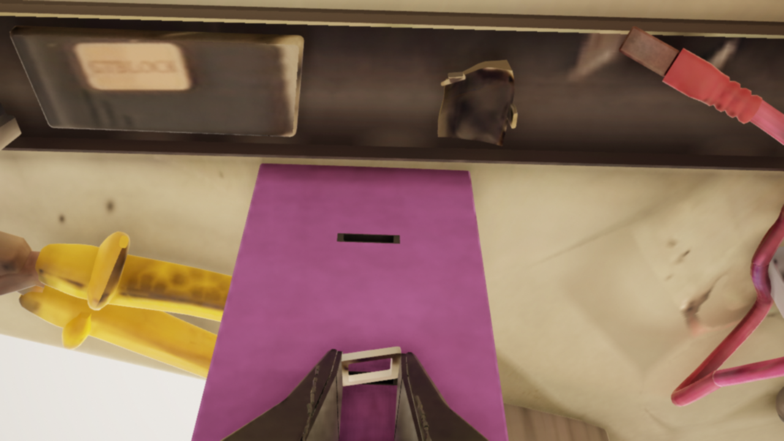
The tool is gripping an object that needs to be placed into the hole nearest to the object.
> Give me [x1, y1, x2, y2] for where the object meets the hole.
[280, 281, 440, 441]
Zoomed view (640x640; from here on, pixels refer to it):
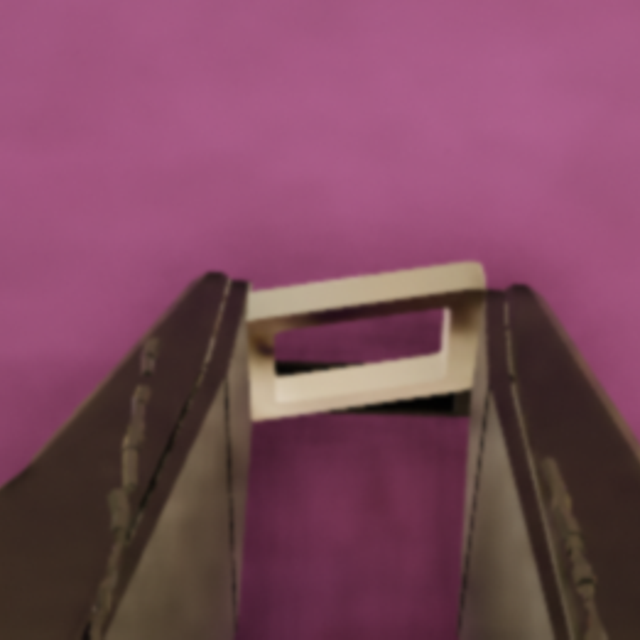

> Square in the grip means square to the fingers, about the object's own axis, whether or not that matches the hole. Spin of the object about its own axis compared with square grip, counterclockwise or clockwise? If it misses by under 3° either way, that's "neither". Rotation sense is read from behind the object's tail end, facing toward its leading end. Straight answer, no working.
Counterclockwise

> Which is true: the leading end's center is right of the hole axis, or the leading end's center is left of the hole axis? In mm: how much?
Right, 1.5 mm

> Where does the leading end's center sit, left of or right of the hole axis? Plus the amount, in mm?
Right, 1.5 mm

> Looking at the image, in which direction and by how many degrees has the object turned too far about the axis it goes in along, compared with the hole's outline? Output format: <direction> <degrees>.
counterclockwise 10.6

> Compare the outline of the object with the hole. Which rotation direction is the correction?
Clockwise

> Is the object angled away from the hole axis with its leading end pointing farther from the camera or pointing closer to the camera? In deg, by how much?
Farther, 11.8°

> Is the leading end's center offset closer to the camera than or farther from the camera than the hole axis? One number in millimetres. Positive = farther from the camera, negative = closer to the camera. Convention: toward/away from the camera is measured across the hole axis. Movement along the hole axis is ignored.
-5.6

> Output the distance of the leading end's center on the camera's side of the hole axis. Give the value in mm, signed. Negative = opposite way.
5.6

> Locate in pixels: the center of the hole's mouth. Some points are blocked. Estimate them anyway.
(333, 387)

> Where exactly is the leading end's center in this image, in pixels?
(358, 392)

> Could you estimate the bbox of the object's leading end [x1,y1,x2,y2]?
[239, 362, 477, 423]

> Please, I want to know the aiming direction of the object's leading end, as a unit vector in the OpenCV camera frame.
[-0.05, 0.60, 0.80]

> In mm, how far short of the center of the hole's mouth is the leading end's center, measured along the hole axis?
7.5 mm

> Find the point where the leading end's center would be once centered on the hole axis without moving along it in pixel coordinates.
(335, 312)

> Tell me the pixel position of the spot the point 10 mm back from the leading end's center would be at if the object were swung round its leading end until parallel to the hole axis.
(363, 284)

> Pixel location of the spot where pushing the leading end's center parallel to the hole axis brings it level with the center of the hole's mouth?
(355, 467)
